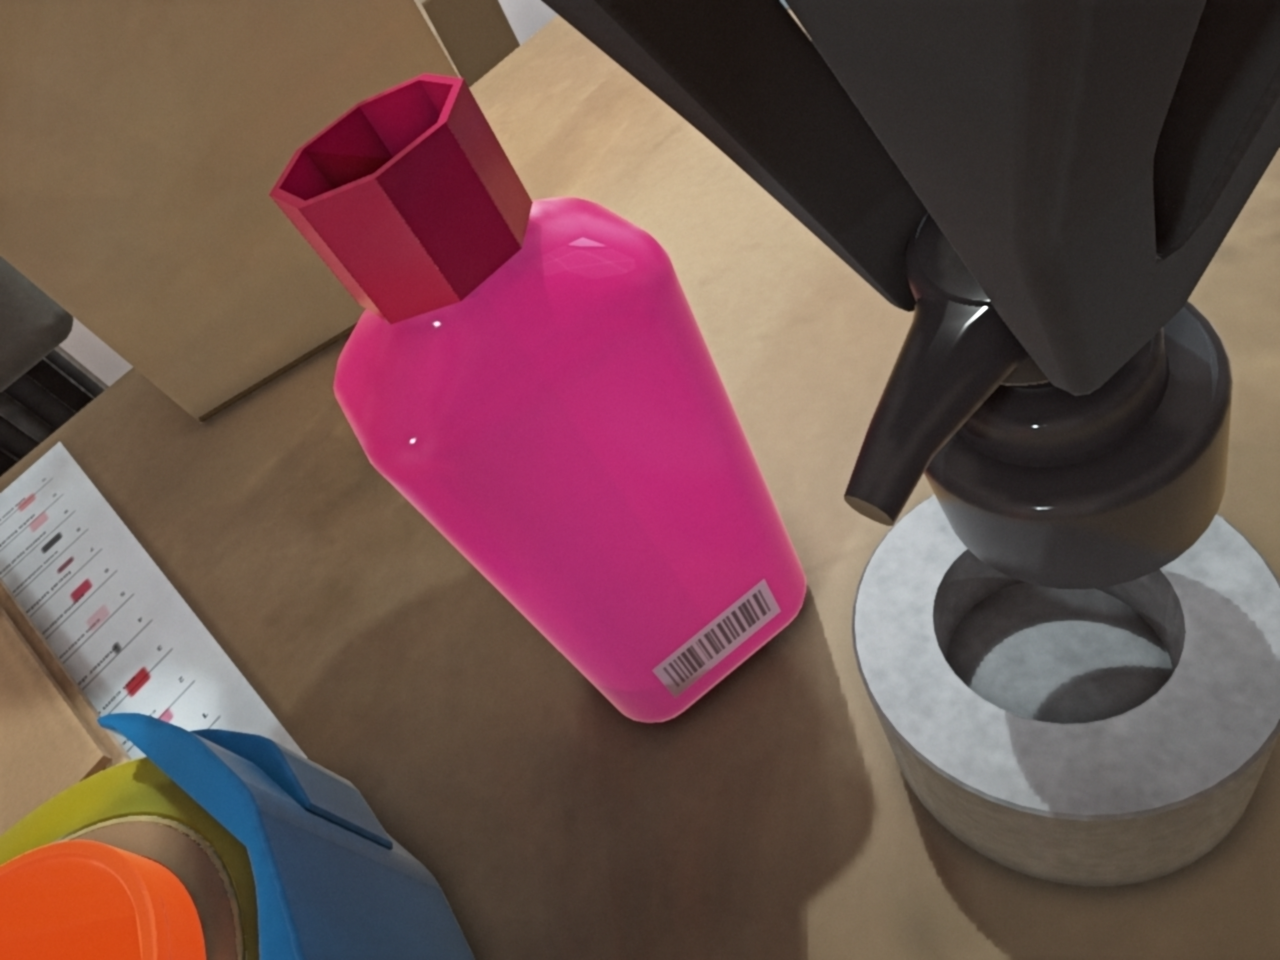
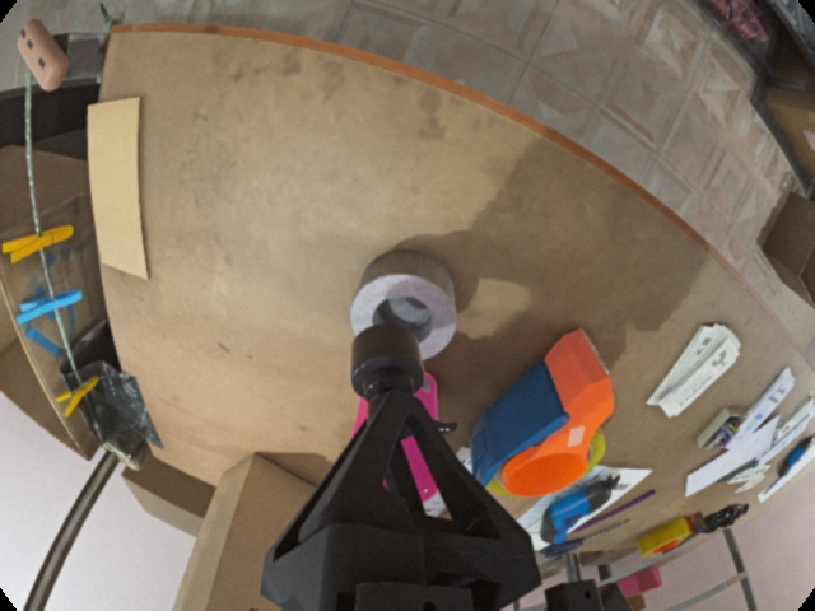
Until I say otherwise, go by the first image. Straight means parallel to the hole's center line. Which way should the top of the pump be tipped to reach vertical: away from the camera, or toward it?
away
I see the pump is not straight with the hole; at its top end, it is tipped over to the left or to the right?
It is tipped to the left.
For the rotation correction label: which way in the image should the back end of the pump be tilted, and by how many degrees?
Right, 5.5°
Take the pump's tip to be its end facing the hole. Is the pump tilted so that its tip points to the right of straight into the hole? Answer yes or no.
yes
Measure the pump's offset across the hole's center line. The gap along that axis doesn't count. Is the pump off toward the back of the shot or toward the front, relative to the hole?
Toward the back
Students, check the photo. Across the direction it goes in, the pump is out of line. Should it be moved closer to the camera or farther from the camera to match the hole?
Closer
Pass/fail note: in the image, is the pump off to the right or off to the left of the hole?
Off to the right
